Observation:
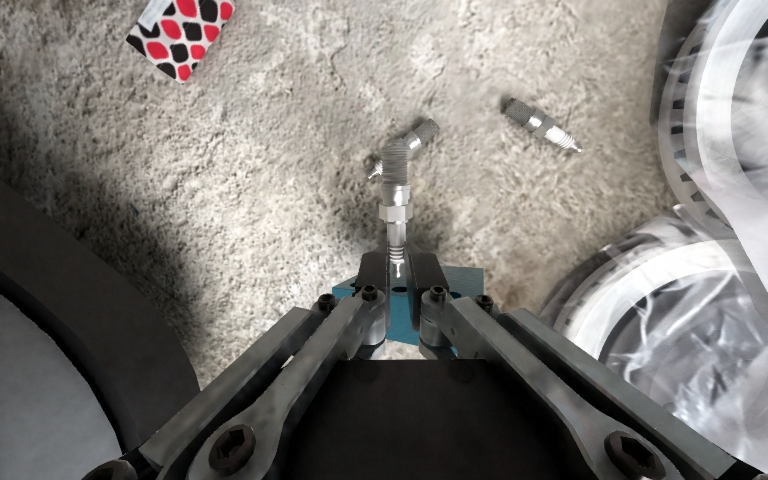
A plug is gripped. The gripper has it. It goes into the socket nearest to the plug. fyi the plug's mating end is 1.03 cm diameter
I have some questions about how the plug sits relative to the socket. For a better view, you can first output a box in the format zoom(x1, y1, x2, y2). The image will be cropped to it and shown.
zoom(350, 220, 460, 330)
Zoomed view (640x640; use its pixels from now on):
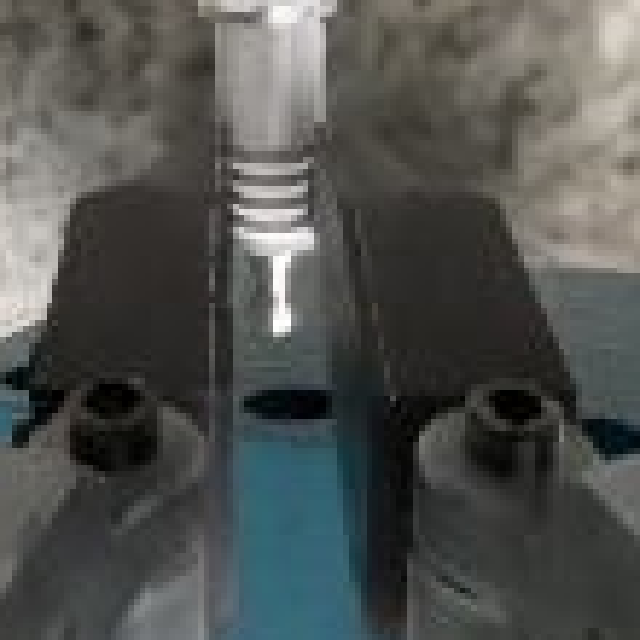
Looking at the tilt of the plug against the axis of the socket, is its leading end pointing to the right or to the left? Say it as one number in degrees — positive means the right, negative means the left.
0
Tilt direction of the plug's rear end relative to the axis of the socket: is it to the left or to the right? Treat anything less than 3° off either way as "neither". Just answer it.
neither
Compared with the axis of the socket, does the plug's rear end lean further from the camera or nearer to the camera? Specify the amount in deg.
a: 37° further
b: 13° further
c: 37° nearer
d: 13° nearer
d
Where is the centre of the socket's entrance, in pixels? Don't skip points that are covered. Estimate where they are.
(293, 403)
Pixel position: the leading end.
(275, 320)
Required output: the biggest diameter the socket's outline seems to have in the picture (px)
105
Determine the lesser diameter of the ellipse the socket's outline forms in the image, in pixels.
35
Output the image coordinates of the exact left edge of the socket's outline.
(241, 404)
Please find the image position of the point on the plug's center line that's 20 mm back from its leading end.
(271, 142)
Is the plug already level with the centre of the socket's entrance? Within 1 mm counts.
no
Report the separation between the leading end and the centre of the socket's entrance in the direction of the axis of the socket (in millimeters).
9.1
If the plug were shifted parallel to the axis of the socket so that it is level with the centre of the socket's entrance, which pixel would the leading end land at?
(278, 403)
